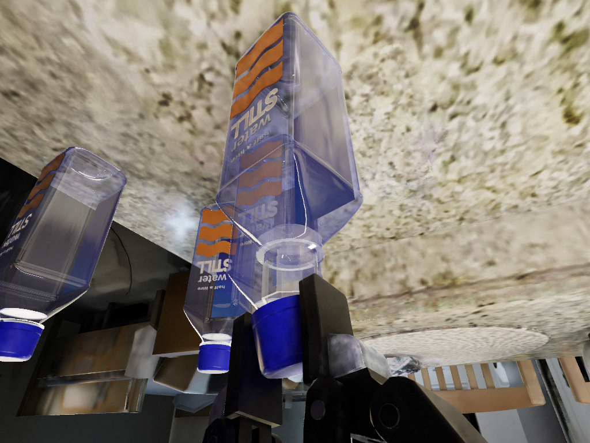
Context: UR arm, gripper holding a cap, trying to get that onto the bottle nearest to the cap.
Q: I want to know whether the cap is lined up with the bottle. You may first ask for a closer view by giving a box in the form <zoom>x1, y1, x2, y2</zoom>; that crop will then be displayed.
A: <zoom>210, 270, 330, 390</zoom>
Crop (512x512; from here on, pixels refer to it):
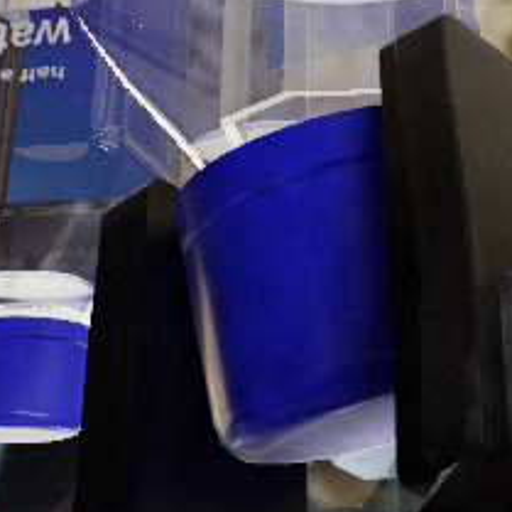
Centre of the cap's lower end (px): (337, 172)
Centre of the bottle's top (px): (345, 132)
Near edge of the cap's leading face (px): (335, 112)
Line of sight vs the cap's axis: 72 degrees
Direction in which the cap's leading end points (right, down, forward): [-0.24, -0.80, 0.55]
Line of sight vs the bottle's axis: 72 degrees
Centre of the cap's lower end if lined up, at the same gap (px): (345, 188)
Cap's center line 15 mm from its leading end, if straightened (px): (338, 338)
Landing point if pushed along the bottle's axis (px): (337, 115)
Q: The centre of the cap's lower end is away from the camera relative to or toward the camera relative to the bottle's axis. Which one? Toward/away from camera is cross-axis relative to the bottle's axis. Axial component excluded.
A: Toward
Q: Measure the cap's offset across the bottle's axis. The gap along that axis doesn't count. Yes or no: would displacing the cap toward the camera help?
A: No
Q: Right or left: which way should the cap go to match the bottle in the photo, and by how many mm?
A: Right, 0.8 mm
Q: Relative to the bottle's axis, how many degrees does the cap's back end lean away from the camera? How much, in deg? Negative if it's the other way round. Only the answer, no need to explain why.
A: -2
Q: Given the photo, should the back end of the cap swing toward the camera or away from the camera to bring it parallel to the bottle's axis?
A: Away
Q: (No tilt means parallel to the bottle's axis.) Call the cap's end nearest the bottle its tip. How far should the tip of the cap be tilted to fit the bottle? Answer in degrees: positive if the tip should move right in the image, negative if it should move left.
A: +13°
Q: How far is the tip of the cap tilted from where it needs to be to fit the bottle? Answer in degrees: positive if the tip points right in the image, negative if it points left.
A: -13°
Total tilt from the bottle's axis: 13 degrees
